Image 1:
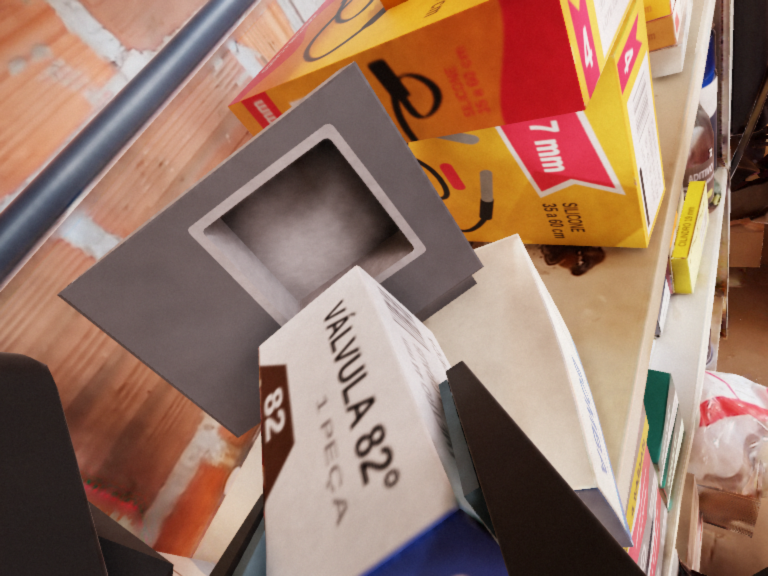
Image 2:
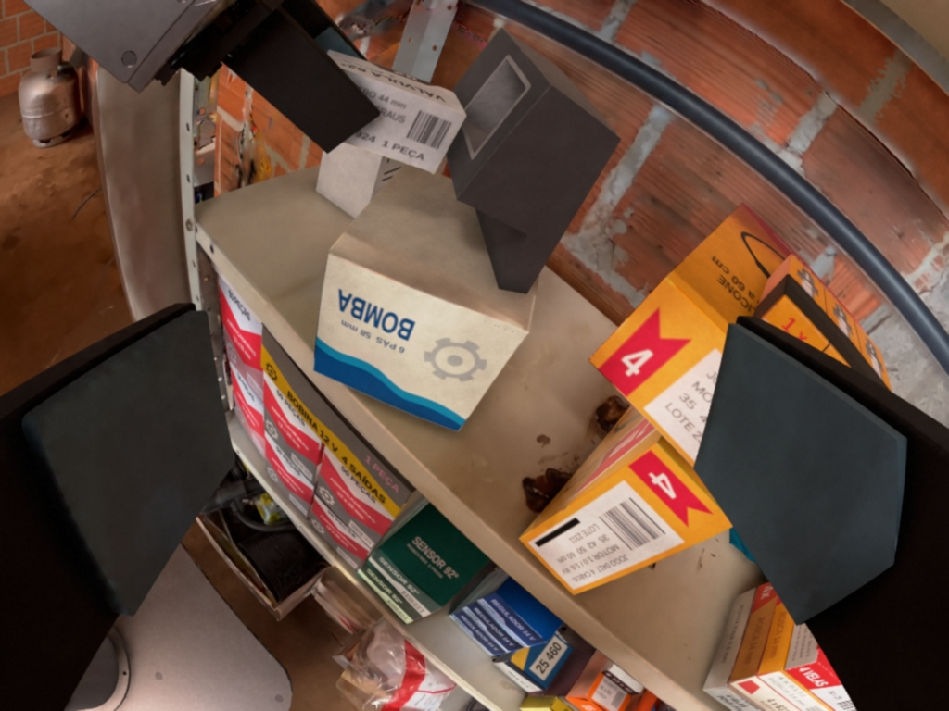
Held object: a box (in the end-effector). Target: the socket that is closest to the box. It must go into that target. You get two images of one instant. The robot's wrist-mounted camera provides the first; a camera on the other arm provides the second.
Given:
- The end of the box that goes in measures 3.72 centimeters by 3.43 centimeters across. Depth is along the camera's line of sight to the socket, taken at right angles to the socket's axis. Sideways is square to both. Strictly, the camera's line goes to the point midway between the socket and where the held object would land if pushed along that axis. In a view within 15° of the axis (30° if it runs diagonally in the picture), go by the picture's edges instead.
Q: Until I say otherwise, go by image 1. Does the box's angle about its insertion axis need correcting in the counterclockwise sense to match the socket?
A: No.
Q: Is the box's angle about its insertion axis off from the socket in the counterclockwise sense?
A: Yes.
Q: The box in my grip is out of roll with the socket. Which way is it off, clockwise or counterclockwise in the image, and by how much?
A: Counterclockwise, by 4.9°.
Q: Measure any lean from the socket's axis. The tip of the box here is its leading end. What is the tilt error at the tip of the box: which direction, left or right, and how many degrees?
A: Left, 2.8°
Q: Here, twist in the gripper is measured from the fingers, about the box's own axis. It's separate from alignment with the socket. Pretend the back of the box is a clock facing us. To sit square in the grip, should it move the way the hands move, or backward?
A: It should move the way the hands move, 5.4°.
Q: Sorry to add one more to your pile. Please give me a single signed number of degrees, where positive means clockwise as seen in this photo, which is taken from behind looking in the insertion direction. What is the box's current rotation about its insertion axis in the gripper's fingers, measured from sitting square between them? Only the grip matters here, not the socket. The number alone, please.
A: -5.4
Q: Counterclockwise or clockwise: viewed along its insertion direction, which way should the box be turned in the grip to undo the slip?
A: It should be turned clockwise in the grip.
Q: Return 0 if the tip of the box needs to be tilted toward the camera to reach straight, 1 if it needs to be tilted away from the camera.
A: 1
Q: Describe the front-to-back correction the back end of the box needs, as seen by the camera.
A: Leaning toward the camera
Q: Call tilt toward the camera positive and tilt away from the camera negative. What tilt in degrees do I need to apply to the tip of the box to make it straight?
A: -4.8°
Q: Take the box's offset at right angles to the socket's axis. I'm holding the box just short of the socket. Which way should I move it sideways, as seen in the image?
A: Left.
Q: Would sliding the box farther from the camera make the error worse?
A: Yes
